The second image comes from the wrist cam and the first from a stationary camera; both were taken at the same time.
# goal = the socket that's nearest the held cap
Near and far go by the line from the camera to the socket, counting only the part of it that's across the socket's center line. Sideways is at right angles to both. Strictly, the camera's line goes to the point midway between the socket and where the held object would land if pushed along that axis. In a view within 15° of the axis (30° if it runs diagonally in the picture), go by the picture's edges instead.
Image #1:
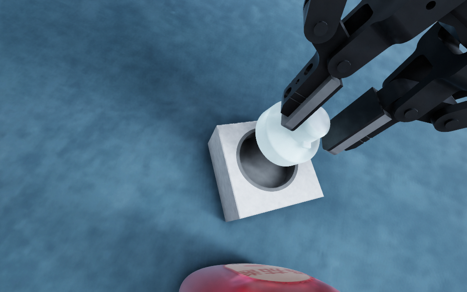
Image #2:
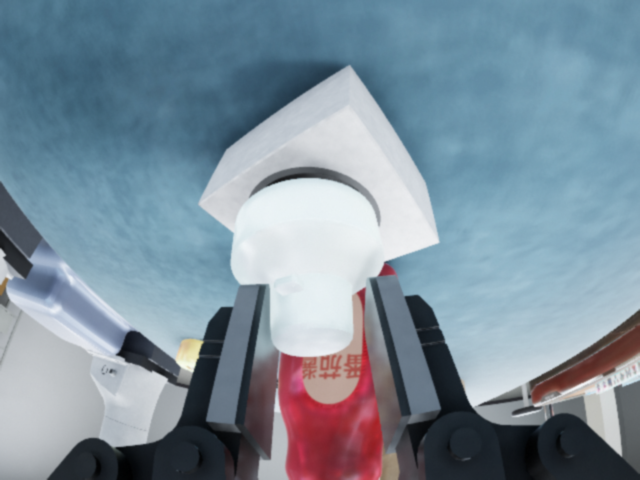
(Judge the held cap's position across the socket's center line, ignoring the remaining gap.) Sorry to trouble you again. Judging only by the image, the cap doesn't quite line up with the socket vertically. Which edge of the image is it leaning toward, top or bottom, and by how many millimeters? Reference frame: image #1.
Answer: Top, 6 mm
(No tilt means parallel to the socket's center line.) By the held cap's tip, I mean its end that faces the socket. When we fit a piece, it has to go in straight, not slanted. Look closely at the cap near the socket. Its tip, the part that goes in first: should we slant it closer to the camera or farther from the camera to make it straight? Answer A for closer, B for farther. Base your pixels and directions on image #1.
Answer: B
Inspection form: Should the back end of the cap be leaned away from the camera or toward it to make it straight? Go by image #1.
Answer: The back end should be leaned 2° toward the camera.
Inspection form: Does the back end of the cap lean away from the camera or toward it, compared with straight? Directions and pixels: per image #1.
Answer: The back end leans 2° away from the camera.
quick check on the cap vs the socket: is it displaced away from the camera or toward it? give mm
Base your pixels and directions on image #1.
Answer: away from the camera, 10 mm
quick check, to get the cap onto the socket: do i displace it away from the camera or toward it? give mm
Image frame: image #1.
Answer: toward the camera, 10 mm
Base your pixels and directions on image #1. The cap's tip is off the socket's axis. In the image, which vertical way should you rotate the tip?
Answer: Down
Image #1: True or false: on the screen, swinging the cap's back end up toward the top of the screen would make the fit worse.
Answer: False
